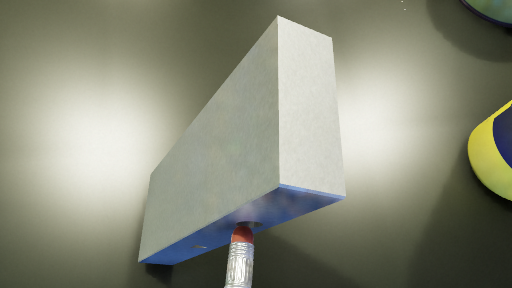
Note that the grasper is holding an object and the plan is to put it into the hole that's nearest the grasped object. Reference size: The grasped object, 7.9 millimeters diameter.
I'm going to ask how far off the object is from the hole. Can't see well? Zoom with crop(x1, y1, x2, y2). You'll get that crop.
crop(200, 188, 300, 288)
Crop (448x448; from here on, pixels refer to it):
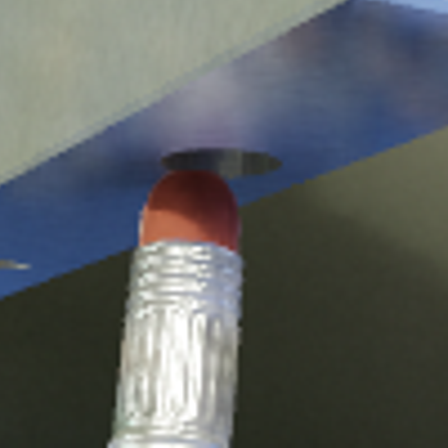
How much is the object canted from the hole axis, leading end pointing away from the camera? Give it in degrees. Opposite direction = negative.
11
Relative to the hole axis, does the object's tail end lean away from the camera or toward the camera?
Toward
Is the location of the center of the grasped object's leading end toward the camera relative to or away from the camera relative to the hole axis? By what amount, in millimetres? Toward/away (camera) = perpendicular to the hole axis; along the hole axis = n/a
Away, 1 mm
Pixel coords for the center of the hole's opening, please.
(221, 163)
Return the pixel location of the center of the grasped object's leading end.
(195, 175)
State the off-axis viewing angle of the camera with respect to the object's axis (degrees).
66°
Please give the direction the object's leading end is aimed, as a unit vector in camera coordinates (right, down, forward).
[0.06, -0.80, 0.60]
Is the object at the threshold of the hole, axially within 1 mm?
Yes
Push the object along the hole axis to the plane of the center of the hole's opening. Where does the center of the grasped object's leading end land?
(195, 164)
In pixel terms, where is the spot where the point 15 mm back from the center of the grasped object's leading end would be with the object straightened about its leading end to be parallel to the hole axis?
(188, 404)
